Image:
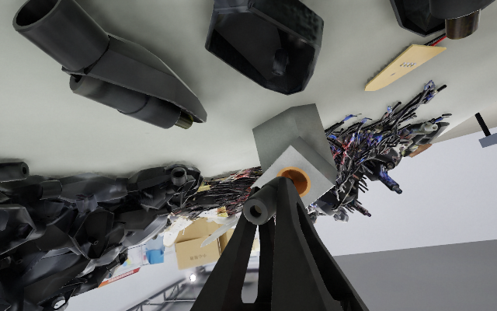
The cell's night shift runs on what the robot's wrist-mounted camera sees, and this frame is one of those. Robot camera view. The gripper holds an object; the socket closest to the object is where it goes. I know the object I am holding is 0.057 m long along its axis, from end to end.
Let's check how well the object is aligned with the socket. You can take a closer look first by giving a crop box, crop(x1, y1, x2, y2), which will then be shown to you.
crop(230, 140, 350, 260)
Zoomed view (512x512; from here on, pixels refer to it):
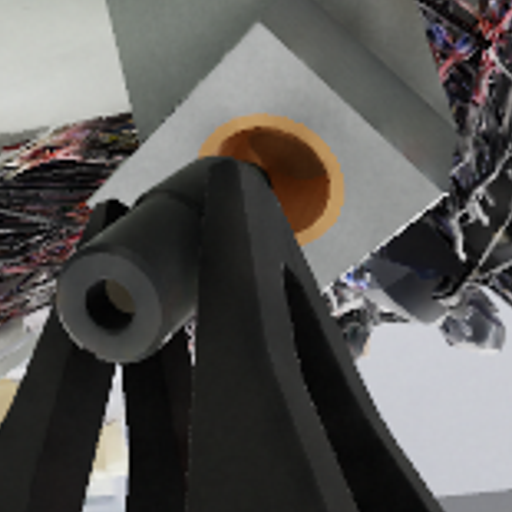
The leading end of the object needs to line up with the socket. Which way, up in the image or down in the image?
down
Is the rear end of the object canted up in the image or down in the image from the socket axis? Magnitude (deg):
9° up
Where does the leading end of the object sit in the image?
[246, 186]
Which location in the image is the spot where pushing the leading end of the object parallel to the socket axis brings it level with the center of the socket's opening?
[254, 174]
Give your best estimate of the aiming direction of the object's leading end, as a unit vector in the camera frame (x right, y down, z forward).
[0.45, -0.12, 0.89]
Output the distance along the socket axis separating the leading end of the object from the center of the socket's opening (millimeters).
5.6
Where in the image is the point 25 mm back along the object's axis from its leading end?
[199, 227]
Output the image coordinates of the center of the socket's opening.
[267, 182]
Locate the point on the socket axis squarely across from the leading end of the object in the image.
[259, 195]
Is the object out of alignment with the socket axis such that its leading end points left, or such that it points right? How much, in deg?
2° right
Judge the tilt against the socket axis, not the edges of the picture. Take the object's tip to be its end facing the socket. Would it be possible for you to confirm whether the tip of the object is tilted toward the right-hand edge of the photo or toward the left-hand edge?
It is tilted toward the right-hand edge.
